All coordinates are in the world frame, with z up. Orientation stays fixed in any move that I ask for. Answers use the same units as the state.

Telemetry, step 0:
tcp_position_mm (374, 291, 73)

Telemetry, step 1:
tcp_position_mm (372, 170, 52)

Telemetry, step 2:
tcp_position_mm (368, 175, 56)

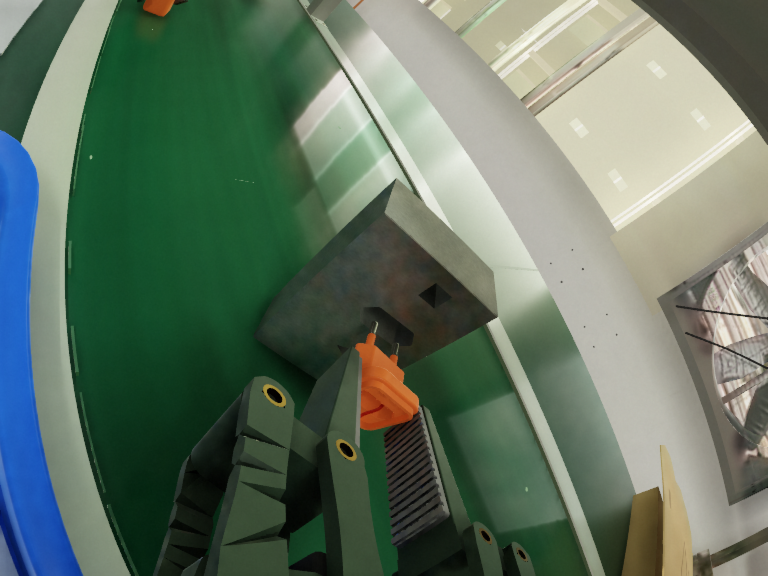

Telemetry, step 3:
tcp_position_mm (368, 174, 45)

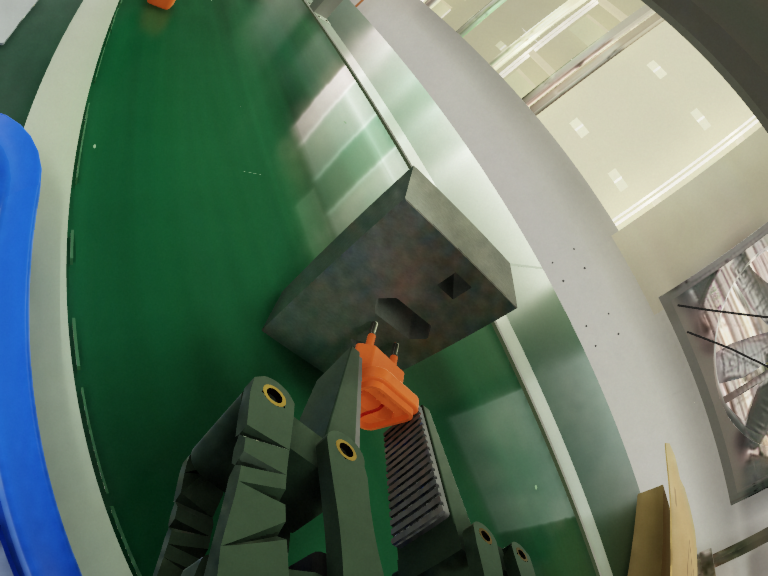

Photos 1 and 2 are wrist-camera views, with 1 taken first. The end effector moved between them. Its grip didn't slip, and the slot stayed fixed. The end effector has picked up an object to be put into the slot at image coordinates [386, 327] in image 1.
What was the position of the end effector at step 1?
(372, 170, 52)
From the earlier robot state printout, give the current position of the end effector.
(368, 174, 45)
